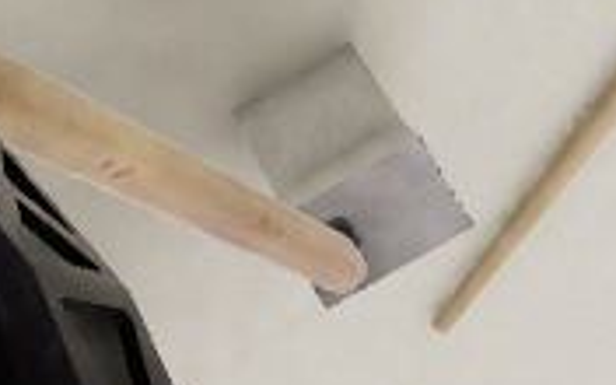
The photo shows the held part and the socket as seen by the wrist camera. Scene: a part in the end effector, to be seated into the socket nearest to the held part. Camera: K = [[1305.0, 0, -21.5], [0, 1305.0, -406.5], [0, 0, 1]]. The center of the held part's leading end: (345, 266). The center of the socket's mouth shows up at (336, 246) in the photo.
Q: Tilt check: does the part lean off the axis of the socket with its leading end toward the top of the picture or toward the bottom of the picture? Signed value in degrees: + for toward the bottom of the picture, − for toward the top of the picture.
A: +16
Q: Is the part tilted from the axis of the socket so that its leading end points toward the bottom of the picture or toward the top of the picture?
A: Down
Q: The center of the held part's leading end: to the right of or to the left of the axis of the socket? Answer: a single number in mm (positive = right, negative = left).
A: +0.7
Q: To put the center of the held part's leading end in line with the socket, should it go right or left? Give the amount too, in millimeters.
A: Left, 0.7 mm
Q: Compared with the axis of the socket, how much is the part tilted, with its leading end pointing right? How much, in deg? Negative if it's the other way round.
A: +21
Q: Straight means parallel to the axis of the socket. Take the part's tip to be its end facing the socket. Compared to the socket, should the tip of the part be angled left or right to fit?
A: Left.
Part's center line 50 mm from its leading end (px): (225, 207)
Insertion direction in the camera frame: [0.22, 0.30, 0.93]
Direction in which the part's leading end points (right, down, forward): [0.54, 0.52, 0.67]
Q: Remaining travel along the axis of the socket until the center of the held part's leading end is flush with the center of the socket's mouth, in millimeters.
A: Can't tell exactly from nearly end-on: roughly 0 to 26 mm. A side view would help.
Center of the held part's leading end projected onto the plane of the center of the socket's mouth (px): (341, 249)
